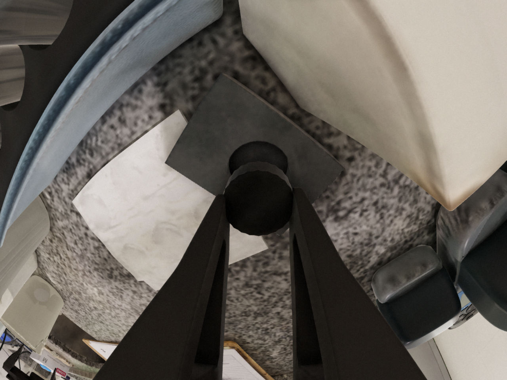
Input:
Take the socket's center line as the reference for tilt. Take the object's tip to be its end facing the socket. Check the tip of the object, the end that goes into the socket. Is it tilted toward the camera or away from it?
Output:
Away from it
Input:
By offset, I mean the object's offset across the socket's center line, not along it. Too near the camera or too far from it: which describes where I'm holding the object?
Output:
Too far from it.
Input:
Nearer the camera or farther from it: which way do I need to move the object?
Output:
Nearer the camera.
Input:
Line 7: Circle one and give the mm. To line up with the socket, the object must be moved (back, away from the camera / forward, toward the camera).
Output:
Forward, toward the camera, 4.1 mm
